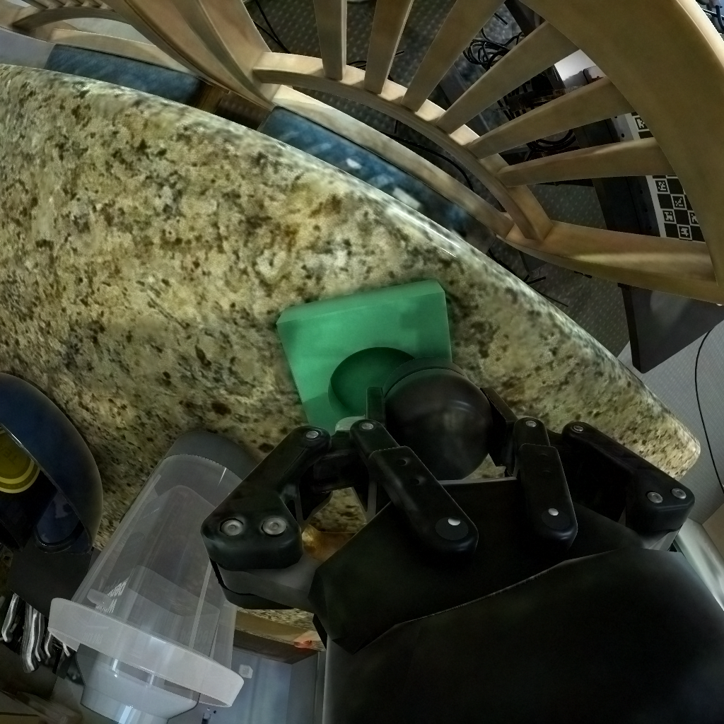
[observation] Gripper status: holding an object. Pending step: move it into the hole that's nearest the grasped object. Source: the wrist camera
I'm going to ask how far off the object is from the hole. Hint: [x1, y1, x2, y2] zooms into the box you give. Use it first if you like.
[240, 250, 590, 600]
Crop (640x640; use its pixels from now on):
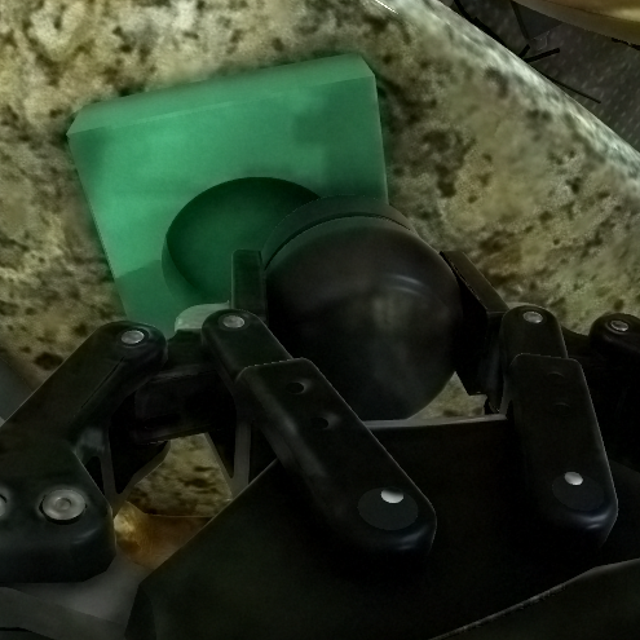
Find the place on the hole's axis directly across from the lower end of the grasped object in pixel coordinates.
(257, 273)
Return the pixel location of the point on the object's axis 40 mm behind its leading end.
(368, 358)
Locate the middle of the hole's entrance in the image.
(256, 263)
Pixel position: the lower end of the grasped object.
(341, 272)
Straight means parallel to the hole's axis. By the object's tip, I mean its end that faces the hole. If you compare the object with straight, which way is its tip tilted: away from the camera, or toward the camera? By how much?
Away from the camera, 5 degrees
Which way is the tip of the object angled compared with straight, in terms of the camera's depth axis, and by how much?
Away from the camera, 5°
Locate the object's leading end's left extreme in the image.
(257, 288)
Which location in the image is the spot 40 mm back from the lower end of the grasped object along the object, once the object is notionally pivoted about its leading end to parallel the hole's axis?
(366, 370)
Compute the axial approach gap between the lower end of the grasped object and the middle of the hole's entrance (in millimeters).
5 mm
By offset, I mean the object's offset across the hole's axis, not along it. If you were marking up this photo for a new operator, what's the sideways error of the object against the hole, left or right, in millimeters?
Right, 23 mm
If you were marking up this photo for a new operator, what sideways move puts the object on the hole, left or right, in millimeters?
Left, 23 mm
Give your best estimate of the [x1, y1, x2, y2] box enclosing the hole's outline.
[161, 177, 350, 337]
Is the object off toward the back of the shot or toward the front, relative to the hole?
Toward the back
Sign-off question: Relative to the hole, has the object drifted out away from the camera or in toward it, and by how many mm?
Out away from the camera, 5 mm
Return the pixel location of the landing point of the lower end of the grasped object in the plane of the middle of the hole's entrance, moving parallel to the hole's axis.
(339, 263)
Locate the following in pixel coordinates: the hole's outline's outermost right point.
(351, 247)
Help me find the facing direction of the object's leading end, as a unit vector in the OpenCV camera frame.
[0.01, -0.39, 0.92]
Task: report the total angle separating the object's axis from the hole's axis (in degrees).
5°
